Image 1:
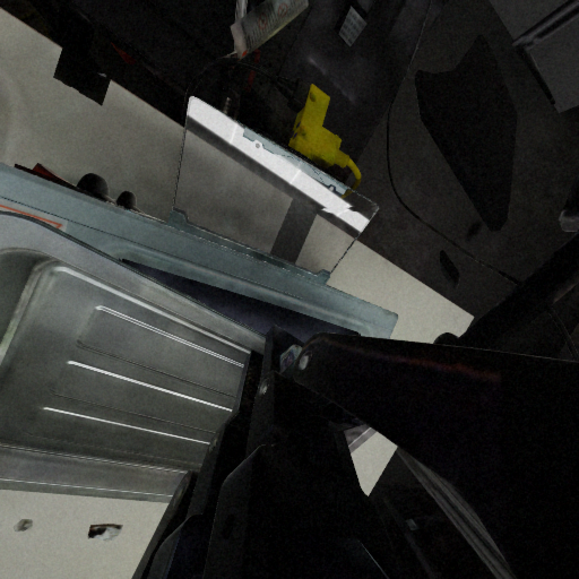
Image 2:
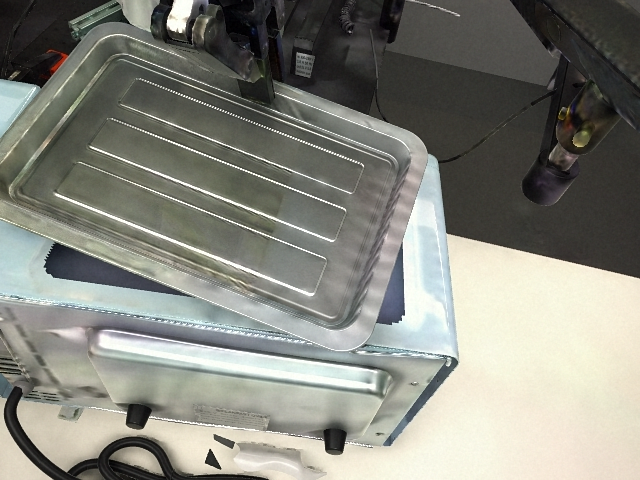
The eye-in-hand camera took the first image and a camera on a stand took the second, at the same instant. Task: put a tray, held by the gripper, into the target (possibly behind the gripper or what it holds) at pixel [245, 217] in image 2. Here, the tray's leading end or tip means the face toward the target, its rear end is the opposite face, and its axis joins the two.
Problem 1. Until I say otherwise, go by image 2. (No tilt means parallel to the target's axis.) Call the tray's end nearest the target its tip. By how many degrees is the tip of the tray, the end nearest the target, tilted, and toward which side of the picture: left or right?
1.5° to the right
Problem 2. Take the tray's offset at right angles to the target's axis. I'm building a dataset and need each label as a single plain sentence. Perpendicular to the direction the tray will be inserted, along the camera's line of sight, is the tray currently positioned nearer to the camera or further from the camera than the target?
It is positioned nearer to the camera.
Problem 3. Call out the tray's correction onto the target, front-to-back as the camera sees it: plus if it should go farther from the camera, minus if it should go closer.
+2 mm
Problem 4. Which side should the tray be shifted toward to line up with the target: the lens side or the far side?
the far side
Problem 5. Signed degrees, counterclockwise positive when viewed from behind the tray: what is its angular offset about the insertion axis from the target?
-13.7
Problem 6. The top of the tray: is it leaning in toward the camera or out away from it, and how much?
In toward the camera, 12.9 degrees
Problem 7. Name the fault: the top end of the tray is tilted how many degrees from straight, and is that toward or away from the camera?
12.9 degrees toward the camera
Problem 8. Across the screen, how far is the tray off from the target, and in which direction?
17 mm to the left
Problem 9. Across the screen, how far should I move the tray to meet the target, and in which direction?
17 mm to the right
